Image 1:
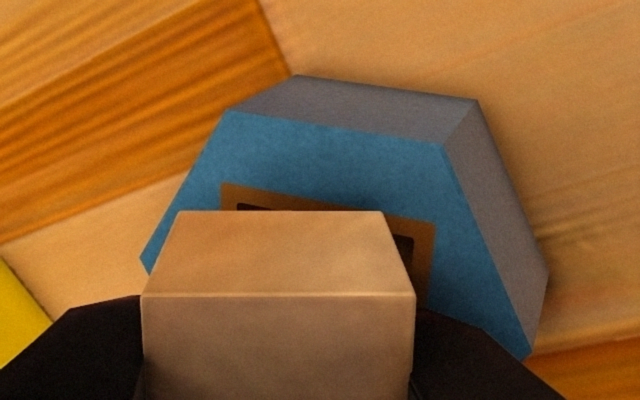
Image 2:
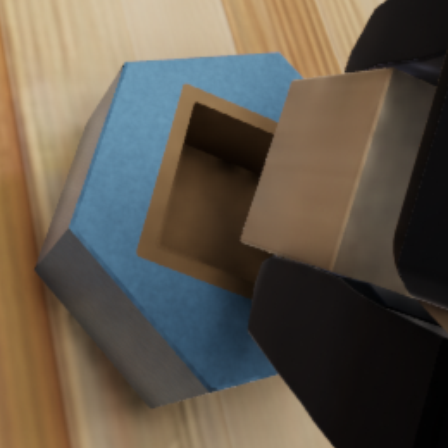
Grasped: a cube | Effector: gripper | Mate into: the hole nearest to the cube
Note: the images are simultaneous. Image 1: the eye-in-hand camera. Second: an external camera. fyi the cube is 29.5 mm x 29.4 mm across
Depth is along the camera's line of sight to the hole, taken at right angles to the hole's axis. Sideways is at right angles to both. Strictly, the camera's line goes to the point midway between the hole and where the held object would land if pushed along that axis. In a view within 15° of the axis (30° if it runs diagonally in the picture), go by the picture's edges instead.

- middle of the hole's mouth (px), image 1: (317, 302)
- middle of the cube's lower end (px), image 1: (280, 303)
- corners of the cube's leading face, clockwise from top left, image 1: (177, 209), (382, 209), (375, 389), (185, 391)
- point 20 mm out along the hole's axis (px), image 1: (269, 363)
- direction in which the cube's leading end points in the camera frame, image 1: [-0.04, -0.29, 0.96]
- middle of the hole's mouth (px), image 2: (250, 198)
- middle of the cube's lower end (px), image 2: (336, 186)
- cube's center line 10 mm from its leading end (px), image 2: (368, 191)
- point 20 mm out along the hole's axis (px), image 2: (301, 161)
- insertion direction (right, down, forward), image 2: [-0.33, 0.45, 0.83]
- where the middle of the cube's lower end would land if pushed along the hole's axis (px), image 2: (290, 215)
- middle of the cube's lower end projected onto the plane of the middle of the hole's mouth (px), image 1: (320, 257)
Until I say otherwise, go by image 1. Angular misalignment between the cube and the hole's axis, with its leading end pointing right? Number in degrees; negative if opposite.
-16
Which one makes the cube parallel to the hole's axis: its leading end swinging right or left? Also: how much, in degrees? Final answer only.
16° right
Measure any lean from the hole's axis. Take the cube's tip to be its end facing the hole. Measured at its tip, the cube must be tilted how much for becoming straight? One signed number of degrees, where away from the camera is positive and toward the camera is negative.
-18°
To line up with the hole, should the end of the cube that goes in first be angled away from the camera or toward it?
toward
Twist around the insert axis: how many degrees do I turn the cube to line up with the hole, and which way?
3°, clockwise
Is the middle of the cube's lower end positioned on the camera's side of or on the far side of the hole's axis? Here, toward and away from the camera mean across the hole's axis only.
camera's side
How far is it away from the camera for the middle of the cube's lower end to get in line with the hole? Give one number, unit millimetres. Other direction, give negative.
+7.6
